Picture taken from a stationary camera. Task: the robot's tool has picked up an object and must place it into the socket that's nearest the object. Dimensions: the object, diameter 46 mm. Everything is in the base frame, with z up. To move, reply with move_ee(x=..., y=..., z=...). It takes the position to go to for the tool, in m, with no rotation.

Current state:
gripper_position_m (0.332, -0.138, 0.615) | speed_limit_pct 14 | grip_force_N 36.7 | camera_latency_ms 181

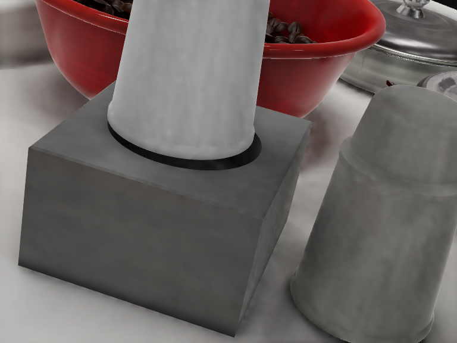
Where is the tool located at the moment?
(0.332, -0.138, 0.615)

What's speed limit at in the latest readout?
14%

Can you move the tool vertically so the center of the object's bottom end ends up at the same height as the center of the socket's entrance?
move_ee(x=0.332, y=-0.138, z=0.614)
